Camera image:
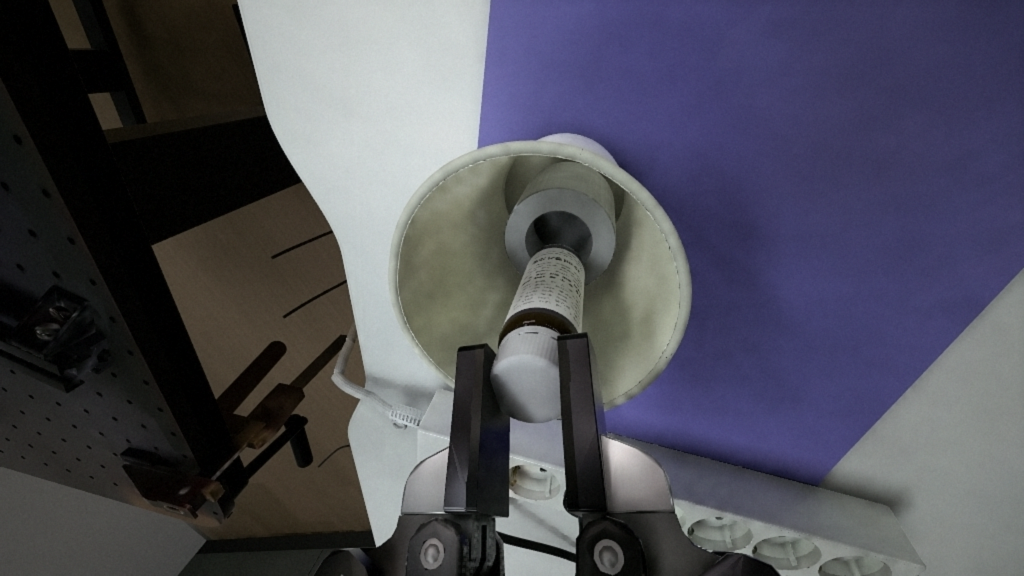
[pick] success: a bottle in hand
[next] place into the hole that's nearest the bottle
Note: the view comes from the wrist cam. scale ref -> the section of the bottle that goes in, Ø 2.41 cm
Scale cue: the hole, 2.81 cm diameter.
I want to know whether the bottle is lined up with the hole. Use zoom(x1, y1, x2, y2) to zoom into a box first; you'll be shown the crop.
zoom(360, 140, 670, 450)
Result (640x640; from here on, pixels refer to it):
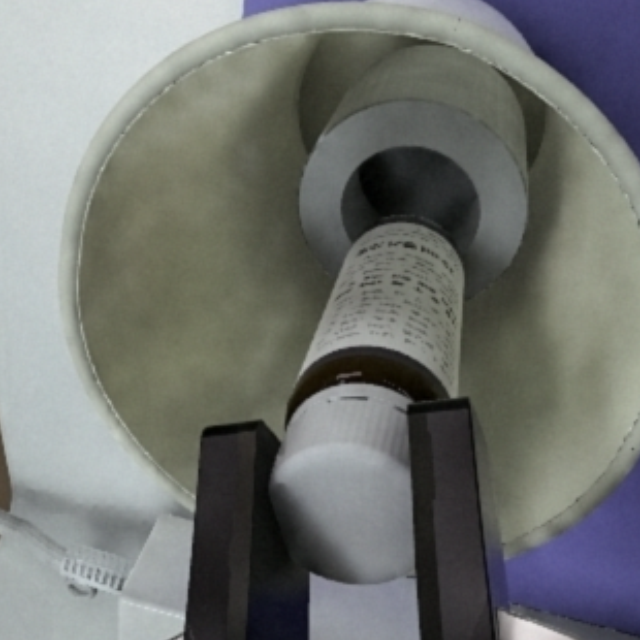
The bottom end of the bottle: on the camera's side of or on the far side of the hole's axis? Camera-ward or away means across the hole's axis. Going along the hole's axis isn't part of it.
far side
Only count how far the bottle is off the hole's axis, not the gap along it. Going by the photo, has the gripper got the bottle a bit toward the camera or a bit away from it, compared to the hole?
A bit away from the camera, 10.6 mm.
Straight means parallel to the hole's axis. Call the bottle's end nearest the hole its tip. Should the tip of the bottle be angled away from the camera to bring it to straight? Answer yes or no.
no
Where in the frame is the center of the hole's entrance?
(409, 213)
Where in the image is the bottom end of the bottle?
(405, 267)
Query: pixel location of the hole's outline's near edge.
(425, 147)
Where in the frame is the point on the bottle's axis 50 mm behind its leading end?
(374, 393)
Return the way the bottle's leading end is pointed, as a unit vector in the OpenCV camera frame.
[0.19, -0.42, 0.89]
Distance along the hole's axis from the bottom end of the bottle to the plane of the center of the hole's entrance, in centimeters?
0.32 cm
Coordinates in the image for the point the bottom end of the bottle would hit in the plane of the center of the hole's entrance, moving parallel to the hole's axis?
(406, 260)
